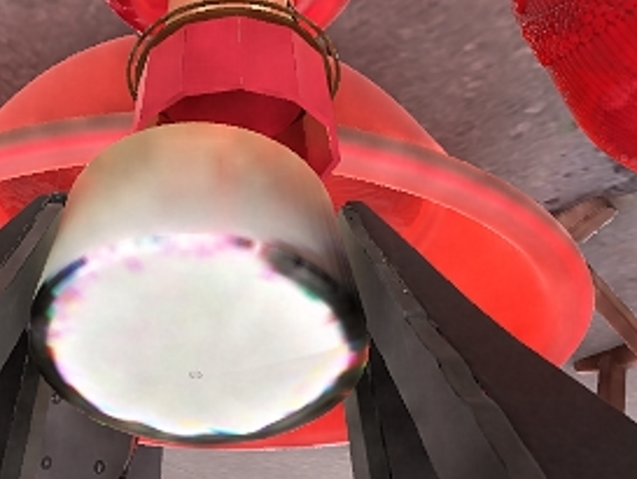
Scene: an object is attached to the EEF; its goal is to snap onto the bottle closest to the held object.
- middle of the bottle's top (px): (234, 156)
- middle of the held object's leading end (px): (198, 226)
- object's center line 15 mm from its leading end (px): (196, 307)
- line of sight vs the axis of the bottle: 54 degrees
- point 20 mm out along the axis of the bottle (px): (236, 258)
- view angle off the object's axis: 48 degrees
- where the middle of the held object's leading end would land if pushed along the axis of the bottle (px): (201, 154)
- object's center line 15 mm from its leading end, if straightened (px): (195, 319)
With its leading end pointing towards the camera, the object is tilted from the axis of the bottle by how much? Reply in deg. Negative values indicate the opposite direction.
-13
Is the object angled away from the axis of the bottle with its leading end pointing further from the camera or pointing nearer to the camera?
further
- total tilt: 13 degrees
